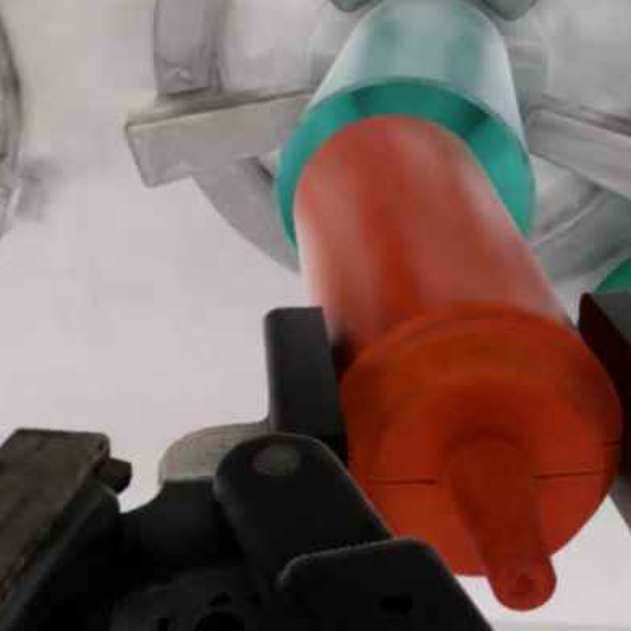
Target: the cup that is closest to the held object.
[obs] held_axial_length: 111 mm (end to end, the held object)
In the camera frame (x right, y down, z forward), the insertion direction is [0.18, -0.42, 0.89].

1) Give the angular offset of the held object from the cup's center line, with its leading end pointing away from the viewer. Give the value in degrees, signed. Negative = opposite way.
9
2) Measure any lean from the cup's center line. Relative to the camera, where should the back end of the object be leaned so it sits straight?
Away from the camera
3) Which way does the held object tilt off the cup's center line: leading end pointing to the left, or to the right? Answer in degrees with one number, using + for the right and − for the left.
-10
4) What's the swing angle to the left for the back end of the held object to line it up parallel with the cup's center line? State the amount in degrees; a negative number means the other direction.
10
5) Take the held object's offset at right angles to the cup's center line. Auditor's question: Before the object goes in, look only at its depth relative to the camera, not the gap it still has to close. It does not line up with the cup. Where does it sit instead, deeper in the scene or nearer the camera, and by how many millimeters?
Nearer the camera, 3.3 mm
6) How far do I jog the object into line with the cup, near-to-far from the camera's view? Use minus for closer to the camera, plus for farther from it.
+3.3 mm
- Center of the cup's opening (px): [402, 199]
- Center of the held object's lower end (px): [390, 206]
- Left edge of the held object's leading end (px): [294, 194]
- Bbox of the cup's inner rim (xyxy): [280, 83, 529, 306]
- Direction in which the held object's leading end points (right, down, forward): [-0.01, -0.30, 0.95]
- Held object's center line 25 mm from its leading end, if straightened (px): [377, 276]
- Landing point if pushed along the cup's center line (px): [395, 181]
